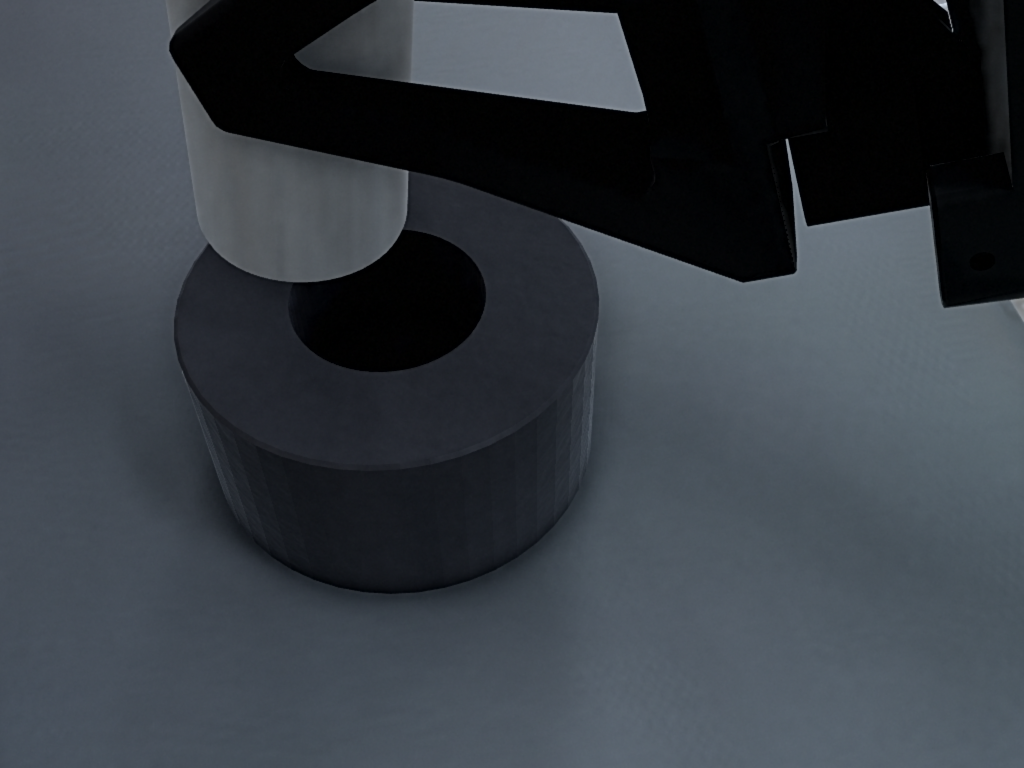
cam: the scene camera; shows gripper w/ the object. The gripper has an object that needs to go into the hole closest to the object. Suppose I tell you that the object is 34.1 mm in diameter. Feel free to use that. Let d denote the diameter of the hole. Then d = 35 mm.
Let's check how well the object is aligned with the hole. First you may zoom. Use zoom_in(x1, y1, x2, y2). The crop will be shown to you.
zoom_in(80, 20, 580, 520)
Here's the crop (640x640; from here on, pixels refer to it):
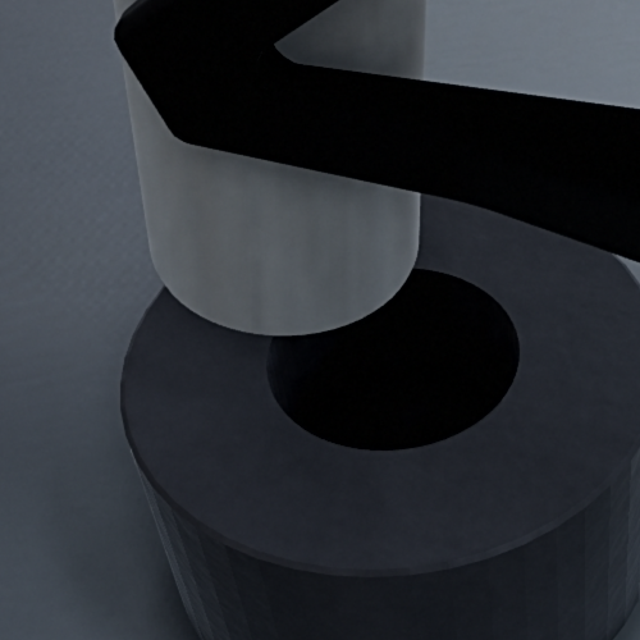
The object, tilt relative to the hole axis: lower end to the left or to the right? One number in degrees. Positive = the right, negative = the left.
-6
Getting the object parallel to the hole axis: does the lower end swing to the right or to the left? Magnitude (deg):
6 degrees right
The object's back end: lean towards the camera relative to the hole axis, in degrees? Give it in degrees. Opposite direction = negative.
1
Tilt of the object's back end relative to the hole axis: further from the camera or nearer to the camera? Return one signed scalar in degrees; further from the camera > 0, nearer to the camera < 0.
-1
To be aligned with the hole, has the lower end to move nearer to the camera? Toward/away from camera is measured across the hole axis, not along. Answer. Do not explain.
Yes
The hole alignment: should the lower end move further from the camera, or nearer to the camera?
Nearer
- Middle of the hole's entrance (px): [393, 354]
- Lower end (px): [286, 246]
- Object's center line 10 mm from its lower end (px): [282, 186]
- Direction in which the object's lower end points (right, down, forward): [-0.09, 0.64, 0.76]
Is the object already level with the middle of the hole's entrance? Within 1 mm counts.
No
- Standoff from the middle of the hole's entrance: 19.2 mm
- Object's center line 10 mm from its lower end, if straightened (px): [274, 185]
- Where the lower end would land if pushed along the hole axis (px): [306, 350]
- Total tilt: 6 degrees
